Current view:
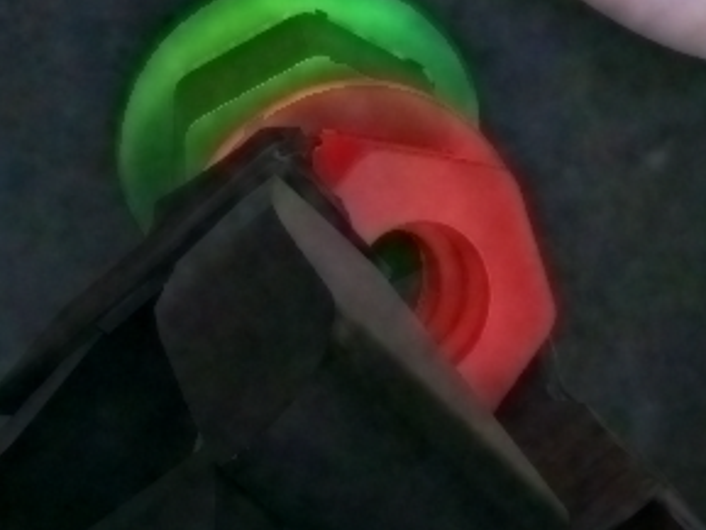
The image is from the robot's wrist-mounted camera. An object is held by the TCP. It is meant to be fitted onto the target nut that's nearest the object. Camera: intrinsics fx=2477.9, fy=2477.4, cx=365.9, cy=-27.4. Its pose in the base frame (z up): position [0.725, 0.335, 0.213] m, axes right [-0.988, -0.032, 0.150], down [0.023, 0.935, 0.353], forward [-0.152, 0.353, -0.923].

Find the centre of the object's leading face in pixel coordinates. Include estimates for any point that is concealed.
(348, 277)
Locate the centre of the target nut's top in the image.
(315, 196)
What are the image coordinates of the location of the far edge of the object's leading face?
(416, 452)
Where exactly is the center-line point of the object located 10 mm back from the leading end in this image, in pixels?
(401, 295)
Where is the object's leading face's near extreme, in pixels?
(277, 97)
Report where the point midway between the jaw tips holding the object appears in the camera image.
(375, 265)
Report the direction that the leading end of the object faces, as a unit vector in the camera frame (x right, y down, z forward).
[-0.44, -0.04, 0.90]
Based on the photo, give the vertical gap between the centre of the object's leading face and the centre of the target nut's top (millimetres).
11 mm
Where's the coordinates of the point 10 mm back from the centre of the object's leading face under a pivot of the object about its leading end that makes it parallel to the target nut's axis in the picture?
(365, 334)
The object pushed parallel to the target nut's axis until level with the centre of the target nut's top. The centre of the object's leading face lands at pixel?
(331, 222)
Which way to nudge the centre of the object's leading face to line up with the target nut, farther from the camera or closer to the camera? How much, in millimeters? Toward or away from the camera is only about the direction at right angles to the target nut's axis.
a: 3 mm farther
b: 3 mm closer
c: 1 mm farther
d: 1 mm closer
b
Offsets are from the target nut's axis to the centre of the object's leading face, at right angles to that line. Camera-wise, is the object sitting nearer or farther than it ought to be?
farther
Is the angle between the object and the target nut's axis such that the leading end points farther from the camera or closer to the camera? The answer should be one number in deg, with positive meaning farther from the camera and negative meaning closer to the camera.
+12.3
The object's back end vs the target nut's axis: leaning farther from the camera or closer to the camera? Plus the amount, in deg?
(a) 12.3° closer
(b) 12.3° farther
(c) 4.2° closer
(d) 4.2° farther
a
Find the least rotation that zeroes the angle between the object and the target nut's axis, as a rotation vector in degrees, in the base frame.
[-18, 18, 0]
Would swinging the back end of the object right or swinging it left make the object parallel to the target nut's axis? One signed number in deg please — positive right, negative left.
-22.0
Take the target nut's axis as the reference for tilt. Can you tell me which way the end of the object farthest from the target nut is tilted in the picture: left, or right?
Right
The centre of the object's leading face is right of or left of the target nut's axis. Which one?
Right
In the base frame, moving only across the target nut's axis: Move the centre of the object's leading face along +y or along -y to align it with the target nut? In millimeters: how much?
-y, 3 mm
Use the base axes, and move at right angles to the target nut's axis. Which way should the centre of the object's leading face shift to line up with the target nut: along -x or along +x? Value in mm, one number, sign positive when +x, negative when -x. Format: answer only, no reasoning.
+2
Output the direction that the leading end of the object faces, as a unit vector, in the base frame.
[0.30, 0.30, -0.91]
